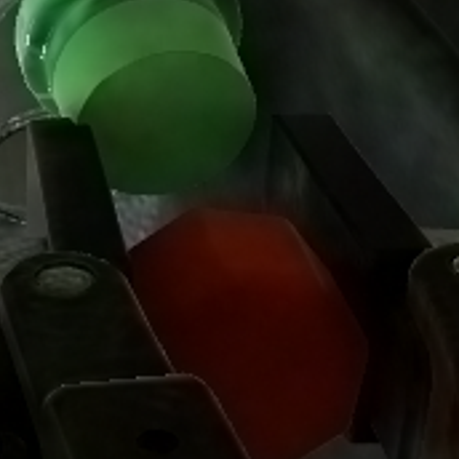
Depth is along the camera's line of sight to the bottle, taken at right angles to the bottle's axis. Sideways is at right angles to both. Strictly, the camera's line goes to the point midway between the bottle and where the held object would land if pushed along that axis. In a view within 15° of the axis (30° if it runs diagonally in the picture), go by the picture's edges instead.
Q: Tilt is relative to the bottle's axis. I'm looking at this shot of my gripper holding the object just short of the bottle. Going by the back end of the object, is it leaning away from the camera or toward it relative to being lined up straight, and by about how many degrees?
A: Toward the camera, 15°
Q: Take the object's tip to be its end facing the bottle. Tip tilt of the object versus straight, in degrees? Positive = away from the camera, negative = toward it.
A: +15°
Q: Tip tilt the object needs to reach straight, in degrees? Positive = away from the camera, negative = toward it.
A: -15°
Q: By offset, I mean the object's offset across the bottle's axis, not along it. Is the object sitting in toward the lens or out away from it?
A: out
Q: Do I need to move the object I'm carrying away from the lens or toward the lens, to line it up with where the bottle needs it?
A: I need to move it toward the lens.
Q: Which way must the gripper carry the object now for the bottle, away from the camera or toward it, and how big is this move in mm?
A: Toward the camera, 3.4 mm.
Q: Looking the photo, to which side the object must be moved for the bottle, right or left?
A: Right
